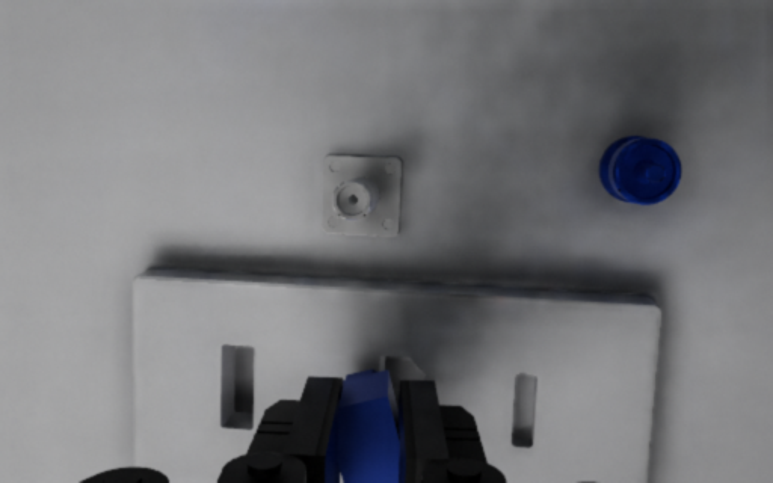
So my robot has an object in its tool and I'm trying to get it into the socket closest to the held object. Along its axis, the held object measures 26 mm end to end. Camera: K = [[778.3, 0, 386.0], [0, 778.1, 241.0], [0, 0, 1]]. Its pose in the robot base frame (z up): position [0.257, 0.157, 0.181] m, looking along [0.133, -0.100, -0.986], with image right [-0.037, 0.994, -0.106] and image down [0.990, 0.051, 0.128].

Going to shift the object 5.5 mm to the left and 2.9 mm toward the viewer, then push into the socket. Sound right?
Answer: No. That move goes the wrong way. Swing the object's back end 6° to the left, pivoting on its leading end. Move the object 5.5 mm to the right and 2.9 mm toward the viewer. Then guide it straight in.
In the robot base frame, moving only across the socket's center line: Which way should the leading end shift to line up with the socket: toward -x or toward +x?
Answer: -x
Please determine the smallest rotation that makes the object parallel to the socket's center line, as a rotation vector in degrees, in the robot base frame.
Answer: [6, -1, 0]
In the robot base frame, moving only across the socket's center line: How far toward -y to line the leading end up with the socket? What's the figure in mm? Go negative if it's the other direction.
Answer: -6.0
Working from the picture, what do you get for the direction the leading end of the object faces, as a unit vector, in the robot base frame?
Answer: [-0.01, -0.10, -0.99]
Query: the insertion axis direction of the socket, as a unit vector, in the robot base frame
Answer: [0.00, 0.00, -1.00]
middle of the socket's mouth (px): (401, 398)
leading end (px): (372, 405)
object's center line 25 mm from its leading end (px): (369, 452)
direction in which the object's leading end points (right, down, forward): [0.01, -0.14, 0.99]
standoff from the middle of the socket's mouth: 2.2 mm
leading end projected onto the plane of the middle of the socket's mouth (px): (374, 402)
